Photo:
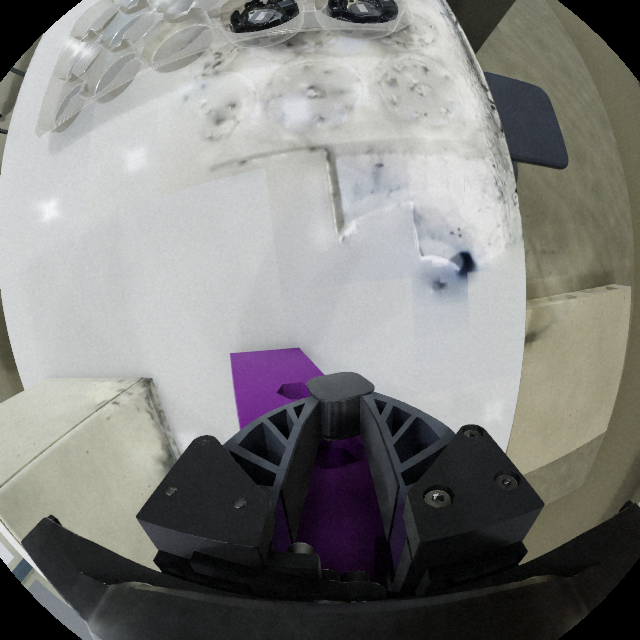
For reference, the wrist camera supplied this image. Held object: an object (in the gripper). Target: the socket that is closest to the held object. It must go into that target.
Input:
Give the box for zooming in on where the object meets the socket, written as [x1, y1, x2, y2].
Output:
[250, 320, 400, 470]
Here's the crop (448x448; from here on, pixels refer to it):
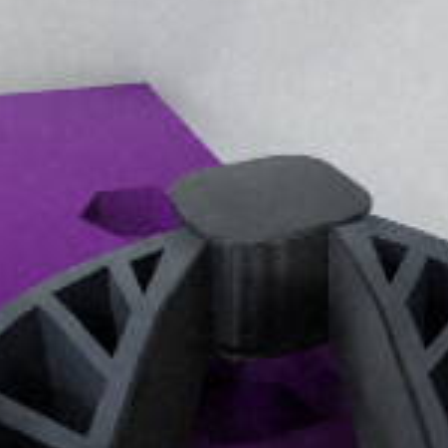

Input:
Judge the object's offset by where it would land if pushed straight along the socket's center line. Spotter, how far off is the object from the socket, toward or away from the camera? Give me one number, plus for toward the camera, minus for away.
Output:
-2.8 mm

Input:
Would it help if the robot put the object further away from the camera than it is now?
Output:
No

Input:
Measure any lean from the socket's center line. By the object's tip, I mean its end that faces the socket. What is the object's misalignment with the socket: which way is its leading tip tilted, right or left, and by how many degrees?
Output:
Right, 4 degrees
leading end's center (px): (271, 311)
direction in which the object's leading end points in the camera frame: [0.06, 0.98, 0.19]
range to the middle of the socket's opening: 13.7 cm
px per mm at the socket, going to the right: 6.2
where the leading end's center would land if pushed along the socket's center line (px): (267, 371)
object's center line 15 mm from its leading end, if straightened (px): (276, 229)
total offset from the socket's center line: 4.0 mm
